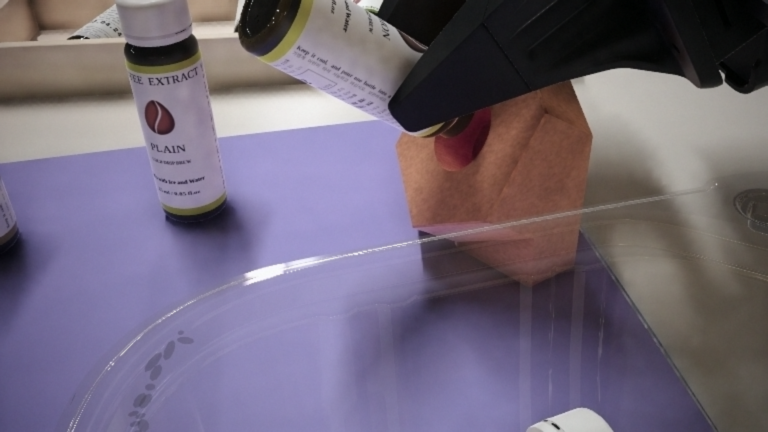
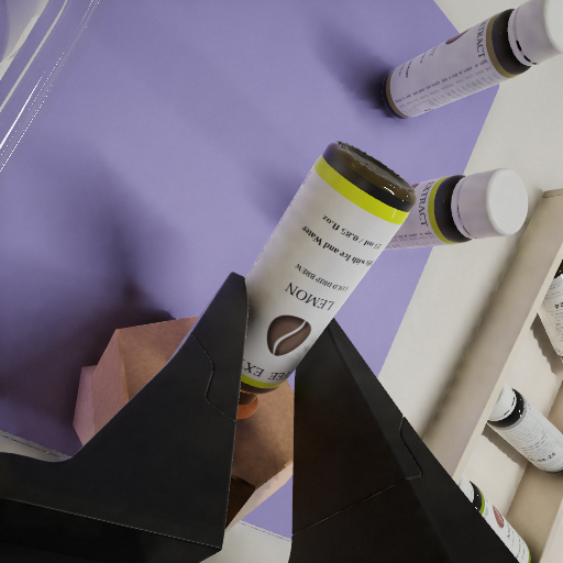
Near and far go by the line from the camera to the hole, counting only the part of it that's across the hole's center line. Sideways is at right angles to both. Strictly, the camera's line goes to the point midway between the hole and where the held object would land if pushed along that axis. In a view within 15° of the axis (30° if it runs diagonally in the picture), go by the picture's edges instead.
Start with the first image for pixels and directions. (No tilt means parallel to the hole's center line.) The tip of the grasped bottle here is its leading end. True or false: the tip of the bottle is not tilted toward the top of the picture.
True
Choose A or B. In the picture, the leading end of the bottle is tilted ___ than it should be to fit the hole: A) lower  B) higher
A
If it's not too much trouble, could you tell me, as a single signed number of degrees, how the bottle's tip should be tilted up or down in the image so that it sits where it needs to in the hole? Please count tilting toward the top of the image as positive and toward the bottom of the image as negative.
+4°
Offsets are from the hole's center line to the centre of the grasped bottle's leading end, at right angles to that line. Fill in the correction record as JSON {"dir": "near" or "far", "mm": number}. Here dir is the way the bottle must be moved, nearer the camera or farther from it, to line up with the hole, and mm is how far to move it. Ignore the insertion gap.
{"dir": "far", "mm": 1}
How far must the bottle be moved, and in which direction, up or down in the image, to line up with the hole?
4 mm down
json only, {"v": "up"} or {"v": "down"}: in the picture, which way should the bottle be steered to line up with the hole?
{"v": "down"}
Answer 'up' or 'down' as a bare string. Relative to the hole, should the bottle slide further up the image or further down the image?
down
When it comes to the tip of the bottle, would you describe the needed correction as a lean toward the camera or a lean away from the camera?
Toward
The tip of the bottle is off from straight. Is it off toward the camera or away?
away
